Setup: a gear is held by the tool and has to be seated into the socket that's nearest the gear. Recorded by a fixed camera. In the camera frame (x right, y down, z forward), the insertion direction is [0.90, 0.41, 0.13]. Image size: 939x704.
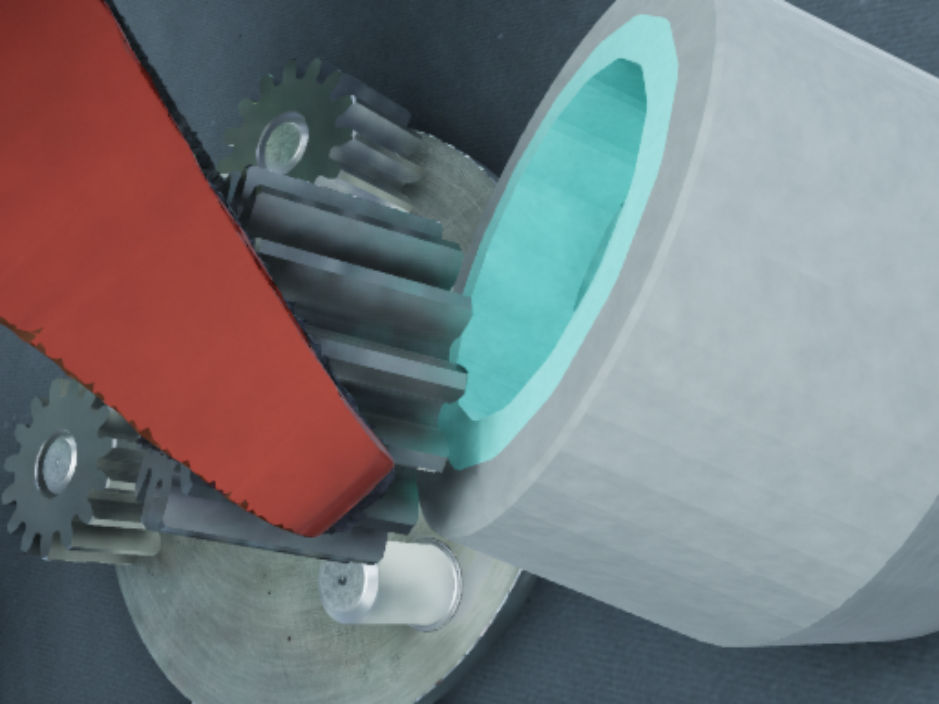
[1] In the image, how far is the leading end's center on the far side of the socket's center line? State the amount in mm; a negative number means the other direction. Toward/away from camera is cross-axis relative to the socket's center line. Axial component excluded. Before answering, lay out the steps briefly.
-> Leading end at (389, 386), socket at (542, 234)
Gap along the axis ≈ 9.7 mm
Pushed straight in, it lands at (459, 415)
Its miss has a component of 6.2 px to the far side
Scale that way ≈ 2.17 px/mm
Offset = 6.2 / 2.17 = 2.9 mm
Final answer: 2.9
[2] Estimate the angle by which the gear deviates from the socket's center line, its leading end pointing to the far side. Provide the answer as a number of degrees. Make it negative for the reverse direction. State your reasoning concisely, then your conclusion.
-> If it were straight, the gear would be seen about 79° from end-on
It's seen about 67° from end-on
Its tail end leans 79 - 67 = 12° to the near side, so its leading end points to the far side
Final answer: 12
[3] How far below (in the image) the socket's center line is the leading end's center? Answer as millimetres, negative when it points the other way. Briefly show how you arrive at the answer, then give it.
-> Leading end at (389, 386), socket at (542, 234)
Gap along the axis ≈ 9.7 mm
Pushed straight in, it lands at (459, 415)
Its miss has a component of 199.1 px toward the bottom of the picture
Scale that way ≈ 8.06 px/mm
Offset = 199.1 / 8.06 = 24.7 mm
Final answer: 24.7
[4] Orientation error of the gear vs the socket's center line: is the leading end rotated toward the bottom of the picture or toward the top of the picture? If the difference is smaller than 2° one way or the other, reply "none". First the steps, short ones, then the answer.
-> Leading end at (389, 386)
10 mm back along its center line: (314, 368)
If it were straight, that would be at (315, 355)
The difference has a component of 10.9 px toward the bottom of the picture
At about 8.37 px/mm, that's 10.9 / 8.37 = 1.3 mm
Its tail end leans asin(1.3 / 10) = 7° that way, so its leading end points toward the top of the picture
Final answer: Up
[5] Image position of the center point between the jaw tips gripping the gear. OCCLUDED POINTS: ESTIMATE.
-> (329, 386)
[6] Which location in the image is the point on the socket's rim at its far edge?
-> (495, 231)
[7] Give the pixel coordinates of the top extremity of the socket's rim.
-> (616, 59)
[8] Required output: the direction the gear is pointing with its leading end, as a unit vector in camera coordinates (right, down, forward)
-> [0.89, 0.28, 0.35]
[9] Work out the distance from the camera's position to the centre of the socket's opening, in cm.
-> 13.0 cm
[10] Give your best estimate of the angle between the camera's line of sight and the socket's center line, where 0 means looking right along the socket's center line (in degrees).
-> 74°
